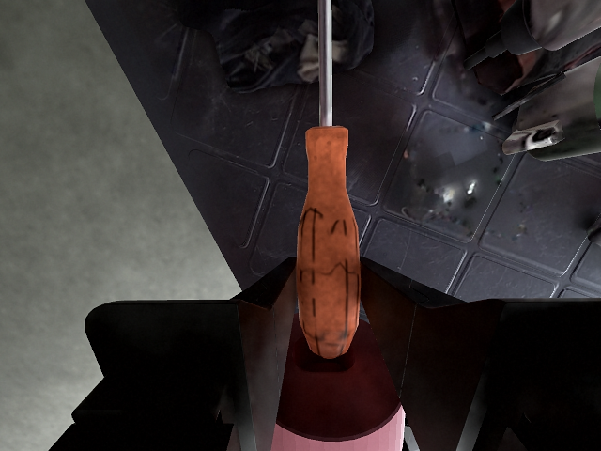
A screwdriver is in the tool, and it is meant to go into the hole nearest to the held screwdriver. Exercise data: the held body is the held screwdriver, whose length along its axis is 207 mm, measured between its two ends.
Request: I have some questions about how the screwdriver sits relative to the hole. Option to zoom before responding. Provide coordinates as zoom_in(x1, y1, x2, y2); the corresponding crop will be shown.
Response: zoom_in(200, 160, 490, 450)
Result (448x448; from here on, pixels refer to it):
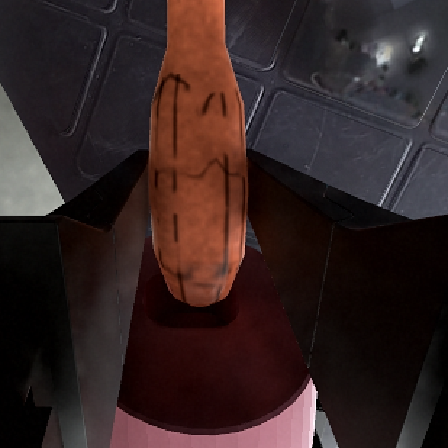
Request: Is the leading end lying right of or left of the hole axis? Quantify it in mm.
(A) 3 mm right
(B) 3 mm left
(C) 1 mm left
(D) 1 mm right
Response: A
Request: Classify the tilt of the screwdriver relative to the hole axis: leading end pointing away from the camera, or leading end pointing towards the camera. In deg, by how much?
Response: 3° towards
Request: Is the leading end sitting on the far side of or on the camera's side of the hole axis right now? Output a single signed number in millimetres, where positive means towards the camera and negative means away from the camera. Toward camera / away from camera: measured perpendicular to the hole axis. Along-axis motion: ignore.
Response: 1
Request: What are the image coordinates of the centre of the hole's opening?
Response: [190, 296]
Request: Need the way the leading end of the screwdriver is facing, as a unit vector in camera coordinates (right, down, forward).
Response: [0.02, 0.99, 0.11]
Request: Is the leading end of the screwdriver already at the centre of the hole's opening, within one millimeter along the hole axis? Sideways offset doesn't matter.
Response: yes
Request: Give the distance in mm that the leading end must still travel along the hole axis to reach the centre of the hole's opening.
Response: 1 mm
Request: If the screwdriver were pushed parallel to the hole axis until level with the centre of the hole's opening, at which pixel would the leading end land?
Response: [198, 298]
